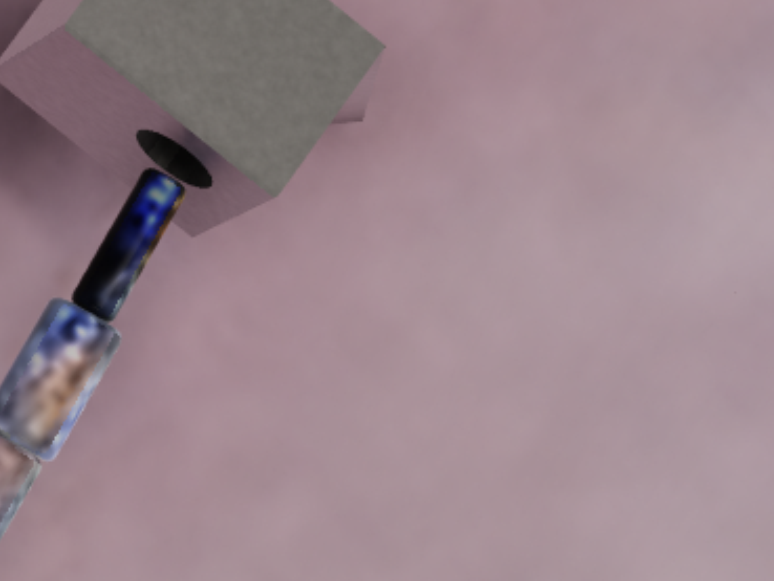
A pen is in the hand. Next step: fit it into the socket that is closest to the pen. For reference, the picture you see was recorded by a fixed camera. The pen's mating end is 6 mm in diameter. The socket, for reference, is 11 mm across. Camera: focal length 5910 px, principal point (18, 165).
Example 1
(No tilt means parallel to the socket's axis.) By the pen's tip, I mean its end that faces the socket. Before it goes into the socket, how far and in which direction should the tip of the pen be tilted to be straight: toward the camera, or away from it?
14° away from the camera
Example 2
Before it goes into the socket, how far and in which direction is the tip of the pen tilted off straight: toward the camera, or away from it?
14° toward the camera
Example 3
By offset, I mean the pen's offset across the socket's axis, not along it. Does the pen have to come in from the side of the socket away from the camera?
Yes
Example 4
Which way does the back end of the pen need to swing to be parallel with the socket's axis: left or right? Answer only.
Left
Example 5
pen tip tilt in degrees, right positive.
-6
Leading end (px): (168, 176)
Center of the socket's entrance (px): (174, 159)
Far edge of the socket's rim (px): (165, 171)
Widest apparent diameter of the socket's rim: 92 px
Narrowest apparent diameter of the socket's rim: 30 px
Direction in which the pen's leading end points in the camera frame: [0.50, -0.86, 0.07]
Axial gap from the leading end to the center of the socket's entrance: 1.1 mm
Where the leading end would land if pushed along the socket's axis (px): (173, 169)
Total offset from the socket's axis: 3.4 mm
